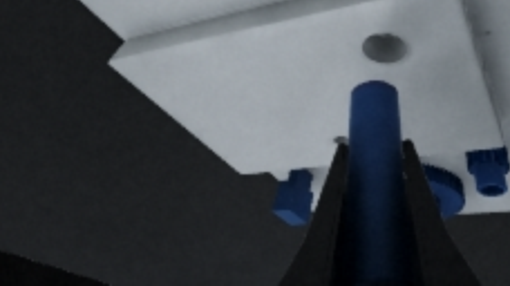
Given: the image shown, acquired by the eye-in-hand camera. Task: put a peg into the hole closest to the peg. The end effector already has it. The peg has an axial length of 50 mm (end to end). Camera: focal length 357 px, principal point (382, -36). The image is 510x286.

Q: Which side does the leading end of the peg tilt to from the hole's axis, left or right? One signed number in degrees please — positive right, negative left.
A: -7
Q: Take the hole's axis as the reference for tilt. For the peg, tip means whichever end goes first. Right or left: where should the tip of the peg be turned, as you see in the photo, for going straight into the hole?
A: right
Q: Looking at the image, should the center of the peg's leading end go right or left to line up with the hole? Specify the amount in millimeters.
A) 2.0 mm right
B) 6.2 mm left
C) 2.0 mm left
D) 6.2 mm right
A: A
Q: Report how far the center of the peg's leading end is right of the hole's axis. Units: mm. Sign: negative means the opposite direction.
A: -2.0
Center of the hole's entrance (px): (384, 49)
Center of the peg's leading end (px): (374, 94)
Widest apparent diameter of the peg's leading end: 48 px
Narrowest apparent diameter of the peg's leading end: 29 px
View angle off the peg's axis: 55 deg
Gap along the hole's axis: 19.7 mm
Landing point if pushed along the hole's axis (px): (378, 48)
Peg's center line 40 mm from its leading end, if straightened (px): (359, 239)
